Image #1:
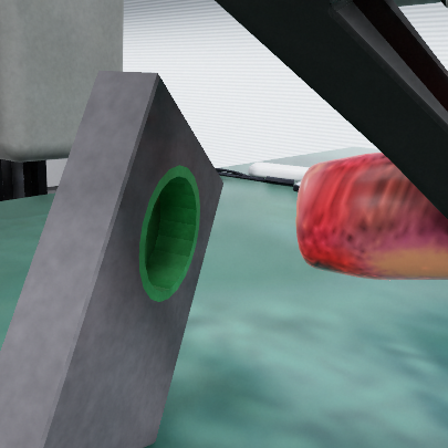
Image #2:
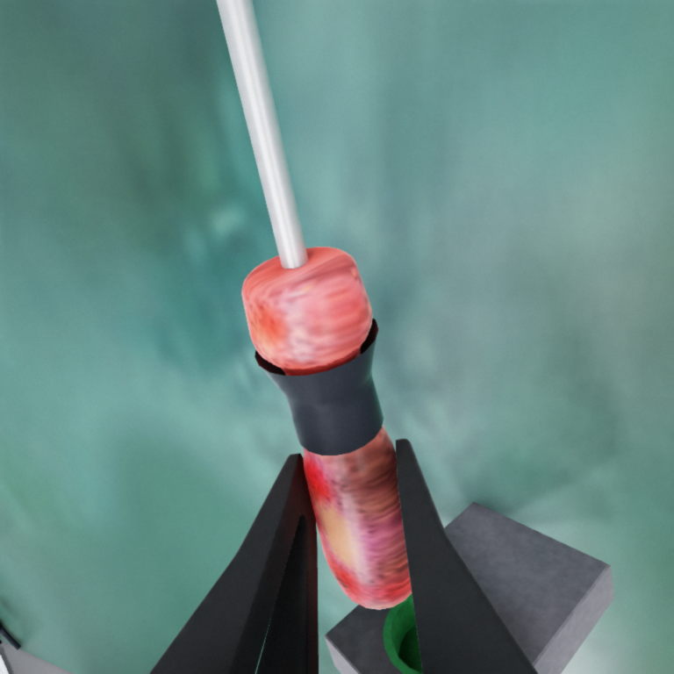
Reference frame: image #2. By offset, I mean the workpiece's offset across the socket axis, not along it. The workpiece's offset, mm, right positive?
-12.2 mm
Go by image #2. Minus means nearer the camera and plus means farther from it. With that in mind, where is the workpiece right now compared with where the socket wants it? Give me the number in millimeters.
-3.1 mm
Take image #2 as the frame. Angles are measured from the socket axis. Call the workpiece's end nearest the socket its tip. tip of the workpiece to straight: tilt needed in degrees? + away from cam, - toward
-12°
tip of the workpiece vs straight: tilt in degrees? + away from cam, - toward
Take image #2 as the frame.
+12°
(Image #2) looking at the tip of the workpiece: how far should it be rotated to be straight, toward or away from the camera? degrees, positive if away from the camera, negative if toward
-12°
